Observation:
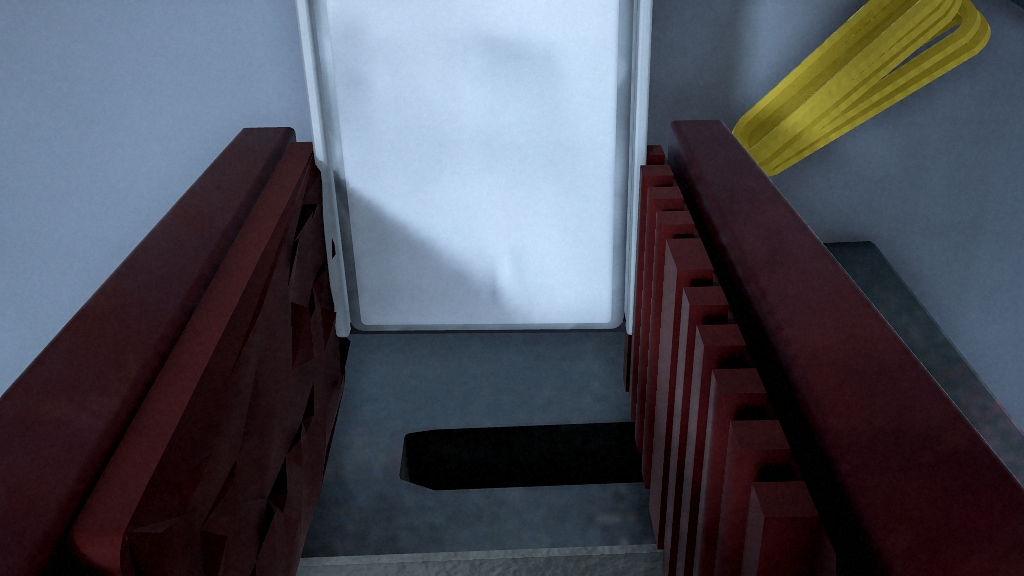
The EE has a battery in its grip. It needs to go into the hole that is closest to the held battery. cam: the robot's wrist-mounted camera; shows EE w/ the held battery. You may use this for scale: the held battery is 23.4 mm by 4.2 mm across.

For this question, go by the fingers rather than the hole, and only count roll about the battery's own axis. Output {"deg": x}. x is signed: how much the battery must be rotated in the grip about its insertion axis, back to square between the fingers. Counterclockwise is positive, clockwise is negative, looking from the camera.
{"deg": 2}
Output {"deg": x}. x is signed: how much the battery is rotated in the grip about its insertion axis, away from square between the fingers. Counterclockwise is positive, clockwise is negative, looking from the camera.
{"deg": -2}
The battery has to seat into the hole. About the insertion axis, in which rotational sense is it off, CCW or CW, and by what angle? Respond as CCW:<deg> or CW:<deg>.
CW:2
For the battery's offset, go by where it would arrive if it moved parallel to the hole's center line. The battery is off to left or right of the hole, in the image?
Left
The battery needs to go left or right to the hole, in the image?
Right
